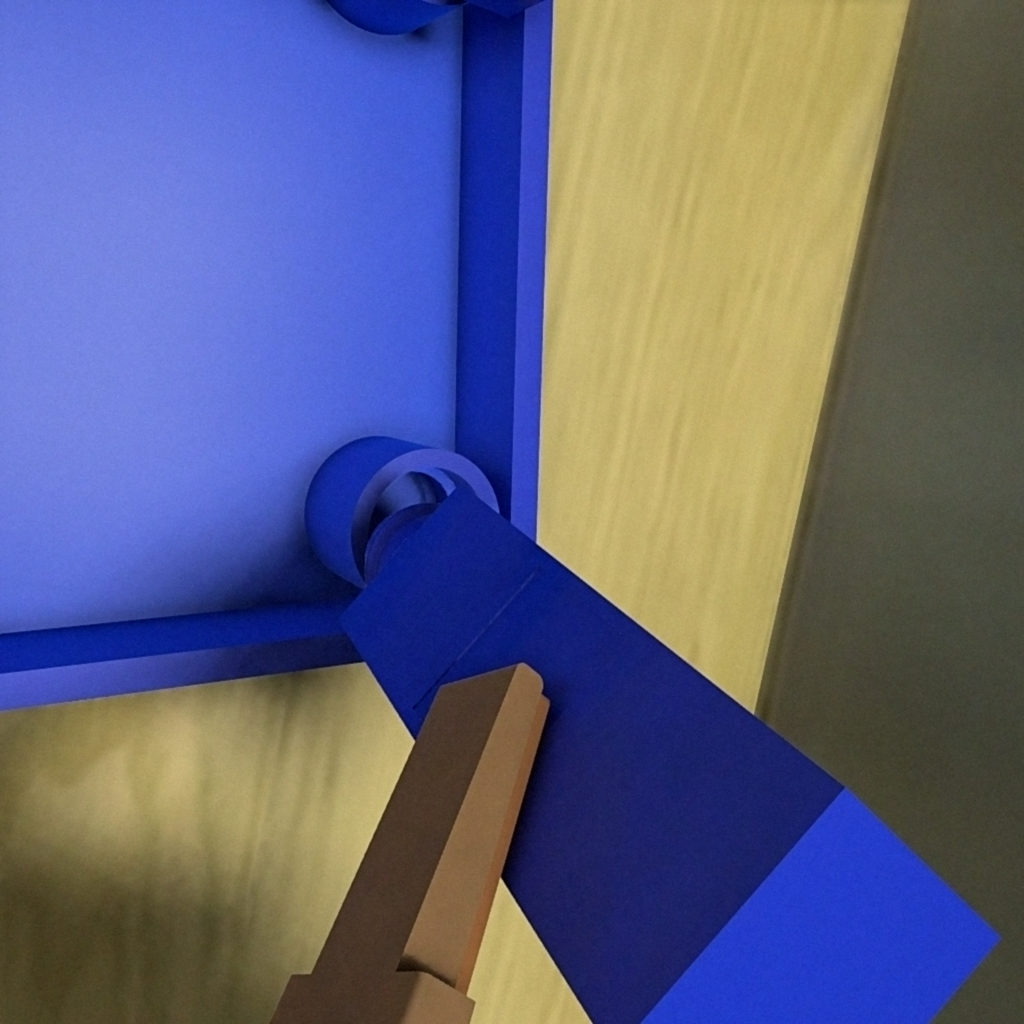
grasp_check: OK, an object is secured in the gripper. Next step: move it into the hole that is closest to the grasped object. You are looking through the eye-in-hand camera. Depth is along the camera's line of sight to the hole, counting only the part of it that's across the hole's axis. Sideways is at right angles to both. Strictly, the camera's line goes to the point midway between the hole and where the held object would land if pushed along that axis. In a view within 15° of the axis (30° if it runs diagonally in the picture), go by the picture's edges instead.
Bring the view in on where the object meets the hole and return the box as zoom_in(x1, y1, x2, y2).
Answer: zoom_in(200, 200, 820, 820)
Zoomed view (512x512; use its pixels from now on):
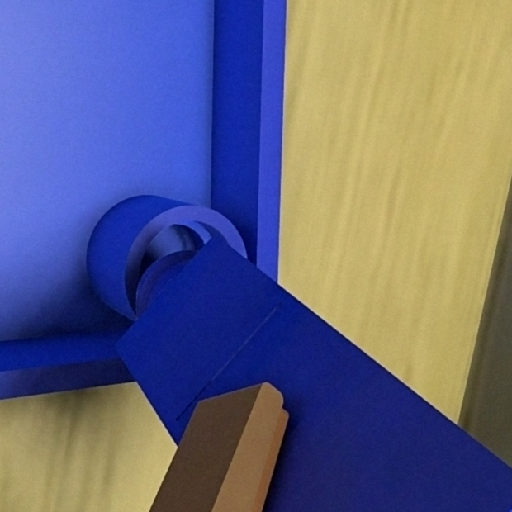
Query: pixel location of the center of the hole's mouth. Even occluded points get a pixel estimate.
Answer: (188, 273)
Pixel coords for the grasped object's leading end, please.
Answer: (179, 293)
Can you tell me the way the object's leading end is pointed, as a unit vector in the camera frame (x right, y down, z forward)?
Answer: [-0.37, -0.28, 0.89]
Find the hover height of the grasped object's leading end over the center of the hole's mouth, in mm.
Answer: 4.0 mm
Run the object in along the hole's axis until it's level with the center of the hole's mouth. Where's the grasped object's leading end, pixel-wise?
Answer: (171, 289)
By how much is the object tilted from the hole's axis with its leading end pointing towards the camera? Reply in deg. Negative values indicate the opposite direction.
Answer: -4.1
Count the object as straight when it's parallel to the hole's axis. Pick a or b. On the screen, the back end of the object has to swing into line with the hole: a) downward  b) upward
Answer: b
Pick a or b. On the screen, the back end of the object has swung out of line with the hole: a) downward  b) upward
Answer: a
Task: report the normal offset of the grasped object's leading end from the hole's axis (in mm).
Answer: 5.5 mm
